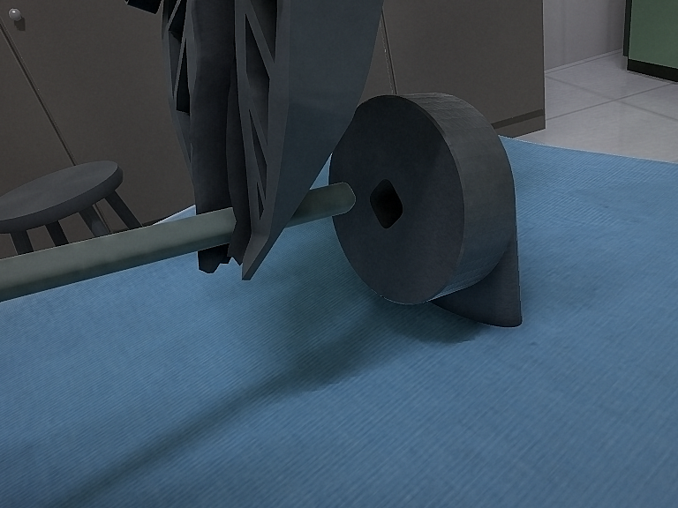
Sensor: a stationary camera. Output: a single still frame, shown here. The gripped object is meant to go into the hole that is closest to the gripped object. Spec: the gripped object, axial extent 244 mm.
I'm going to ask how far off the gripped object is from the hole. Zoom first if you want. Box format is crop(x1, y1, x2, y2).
crop(290, 120, 470, 300)
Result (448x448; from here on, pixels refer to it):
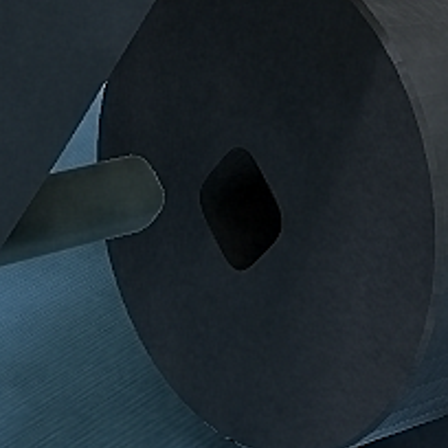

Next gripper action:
Swing the gripped object's back end 3 deg toward the top of the picture, pivoting on its leading end. Shift the gripped object 4 mm toward the bottom of the picture and 2 mm to the far side. Then push it straight in.

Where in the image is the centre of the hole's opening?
x=239, y=209

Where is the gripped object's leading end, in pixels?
x=146, y=190

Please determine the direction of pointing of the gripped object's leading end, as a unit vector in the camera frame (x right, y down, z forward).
[0.80, -0.25, 0.54]

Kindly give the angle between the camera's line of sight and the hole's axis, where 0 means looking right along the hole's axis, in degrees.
51 deg

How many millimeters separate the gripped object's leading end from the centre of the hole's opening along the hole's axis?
14 mm

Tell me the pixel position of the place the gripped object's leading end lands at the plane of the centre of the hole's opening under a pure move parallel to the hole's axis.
x=246, y=173

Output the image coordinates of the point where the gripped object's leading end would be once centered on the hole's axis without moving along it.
x=140, y=229
